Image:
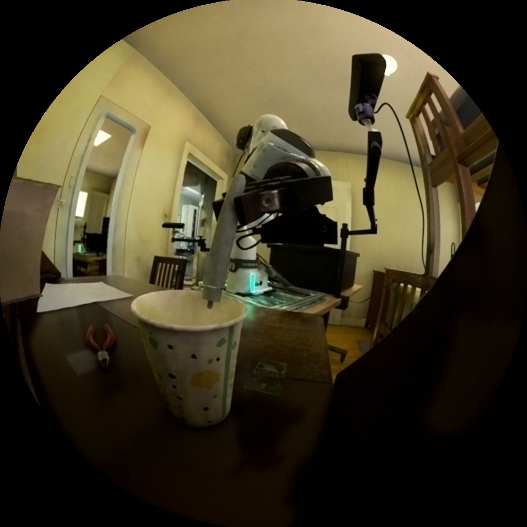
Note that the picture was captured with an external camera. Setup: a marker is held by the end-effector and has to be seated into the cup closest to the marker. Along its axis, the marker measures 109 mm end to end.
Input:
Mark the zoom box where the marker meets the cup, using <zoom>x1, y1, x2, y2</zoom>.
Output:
<zoom>70, 130, 380, 440</zoom>
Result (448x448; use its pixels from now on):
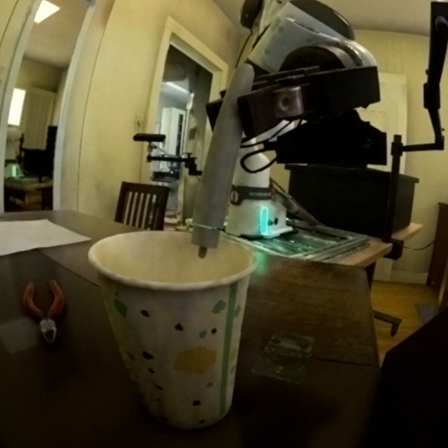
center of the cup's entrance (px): [172, 251]
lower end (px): [201, 258]
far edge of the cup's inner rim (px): [176, 233]
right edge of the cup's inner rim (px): [250, 252]
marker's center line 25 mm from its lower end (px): [210, 208]
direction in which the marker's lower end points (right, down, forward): [-0.16, 0.97, -0.18]
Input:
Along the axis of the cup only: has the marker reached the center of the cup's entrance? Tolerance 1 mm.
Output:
yes
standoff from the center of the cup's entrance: 0.1 mm
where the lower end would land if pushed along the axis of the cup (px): [201, 258]
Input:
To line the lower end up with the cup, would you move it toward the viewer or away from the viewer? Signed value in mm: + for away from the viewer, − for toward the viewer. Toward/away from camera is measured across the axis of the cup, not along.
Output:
11.1
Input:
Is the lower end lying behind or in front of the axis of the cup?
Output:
in front
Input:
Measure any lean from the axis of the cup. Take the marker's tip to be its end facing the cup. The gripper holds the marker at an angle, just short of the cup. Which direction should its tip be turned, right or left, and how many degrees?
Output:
Right, 9.2 degrees
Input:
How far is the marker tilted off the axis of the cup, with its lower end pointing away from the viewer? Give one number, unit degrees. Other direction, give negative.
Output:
-11.3
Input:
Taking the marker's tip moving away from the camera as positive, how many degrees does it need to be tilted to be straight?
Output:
11.3°
